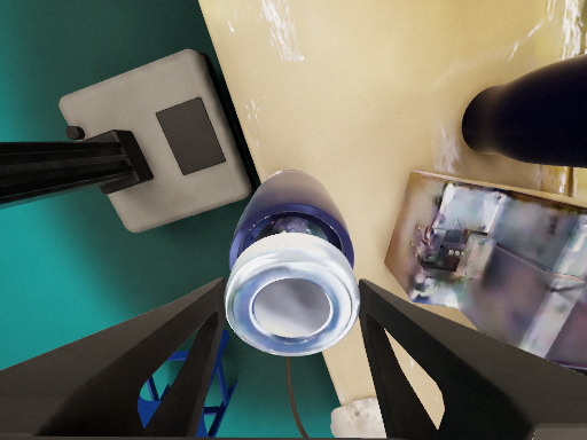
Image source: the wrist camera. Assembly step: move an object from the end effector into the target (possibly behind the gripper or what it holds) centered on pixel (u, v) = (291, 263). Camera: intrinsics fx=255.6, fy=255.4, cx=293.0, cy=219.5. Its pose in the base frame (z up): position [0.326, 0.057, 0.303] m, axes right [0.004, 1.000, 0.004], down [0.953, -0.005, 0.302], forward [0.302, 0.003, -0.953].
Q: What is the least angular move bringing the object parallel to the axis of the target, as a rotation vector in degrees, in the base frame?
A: [0, -6, 0]
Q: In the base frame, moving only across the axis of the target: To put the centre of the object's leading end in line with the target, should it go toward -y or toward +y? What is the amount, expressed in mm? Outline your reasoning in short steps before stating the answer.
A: Move to the right ≈ -0.2 mm, along [0.01, 1.00, 0.00]
Move away from the viewer ≈ -0.6 mm, along [1.00, -0.01, 0.00]
y: -0.2 × 1.0 + -0.6 × -0.01 = -0.2 mm
Answer: -y, 0.2 mm
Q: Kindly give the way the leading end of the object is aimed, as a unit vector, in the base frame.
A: [-0.11, 0.01, -0.99]
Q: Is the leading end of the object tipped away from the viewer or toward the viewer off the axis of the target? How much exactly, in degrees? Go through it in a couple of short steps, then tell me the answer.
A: If it were straight, the object would be seen about 33° from end-on
It's seen about 39° from end-on
Its rear end leans 39 - 33 = 6° away from the viewer, so its leading end points toward the viewer
Answer: toward, 6 degrees
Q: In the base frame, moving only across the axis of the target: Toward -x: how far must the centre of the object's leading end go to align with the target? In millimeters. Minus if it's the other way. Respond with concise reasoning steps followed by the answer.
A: Move to the right ≈ -0.2 mm, along [0.01, 1.00, 0.00]
Move away from the viewer ≈ -0.6 mm, along [1.00, -0.01, 0.00]
x: -0.2 × 0.01 + -0.6 × 1.0 = -0.6 mm
Answer: 0.6
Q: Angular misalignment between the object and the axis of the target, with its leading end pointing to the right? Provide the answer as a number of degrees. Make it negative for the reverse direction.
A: 0
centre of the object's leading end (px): (292, 288)
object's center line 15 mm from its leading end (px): (292, 310)
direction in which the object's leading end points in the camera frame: [0.00, -0.40, 0.92]
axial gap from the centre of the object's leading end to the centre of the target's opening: 24.0 mm
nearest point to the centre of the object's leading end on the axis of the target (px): (291, 287)
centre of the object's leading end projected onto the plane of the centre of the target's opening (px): (292, 264)
